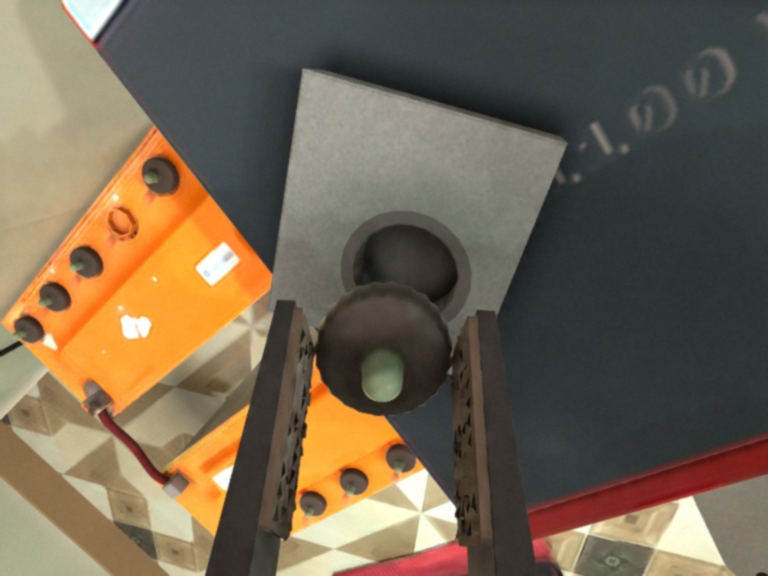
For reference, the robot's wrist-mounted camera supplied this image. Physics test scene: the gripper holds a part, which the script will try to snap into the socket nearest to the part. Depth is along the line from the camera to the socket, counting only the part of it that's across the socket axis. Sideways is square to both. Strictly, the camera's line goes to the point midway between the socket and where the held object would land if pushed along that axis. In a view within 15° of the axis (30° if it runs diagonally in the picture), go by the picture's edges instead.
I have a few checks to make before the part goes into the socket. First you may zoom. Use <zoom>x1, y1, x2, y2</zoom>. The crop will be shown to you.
<zoom>260, 190, 510, 440</zoom>
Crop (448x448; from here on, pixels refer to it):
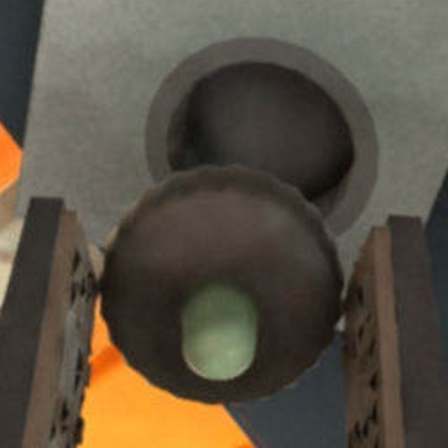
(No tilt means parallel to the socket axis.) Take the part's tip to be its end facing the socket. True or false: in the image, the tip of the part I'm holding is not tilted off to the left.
False
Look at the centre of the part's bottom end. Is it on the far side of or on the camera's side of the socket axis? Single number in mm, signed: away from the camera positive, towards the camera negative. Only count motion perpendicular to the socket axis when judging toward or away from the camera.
2.9
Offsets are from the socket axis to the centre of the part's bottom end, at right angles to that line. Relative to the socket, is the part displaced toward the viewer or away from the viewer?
Away from the viewer
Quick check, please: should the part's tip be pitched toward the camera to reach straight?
Yes
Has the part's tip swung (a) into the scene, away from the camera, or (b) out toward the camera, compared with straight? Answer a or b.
a
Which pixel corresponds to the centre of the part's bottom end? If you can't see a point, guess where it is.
[221, 274]
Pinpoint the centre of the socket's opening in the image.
[258, 154]
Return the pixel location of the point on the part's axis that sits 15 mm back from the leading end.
[219, 321]
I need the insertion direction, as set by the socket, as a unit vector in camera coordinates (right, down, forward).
[0.23, -0.39, 0.89]
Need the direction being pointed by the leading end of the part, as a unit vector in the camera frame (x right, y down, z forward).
[0.02, -0.31, 0.95]
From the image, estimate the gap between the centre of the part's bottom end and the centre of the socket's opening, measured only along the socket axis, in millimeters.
38.5
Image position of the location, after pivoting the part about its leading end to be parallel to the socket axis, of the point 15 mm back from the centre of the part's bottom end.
[196, 329]
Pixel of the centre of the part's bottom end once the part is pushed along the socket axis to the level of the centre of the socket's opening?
[268, 174]
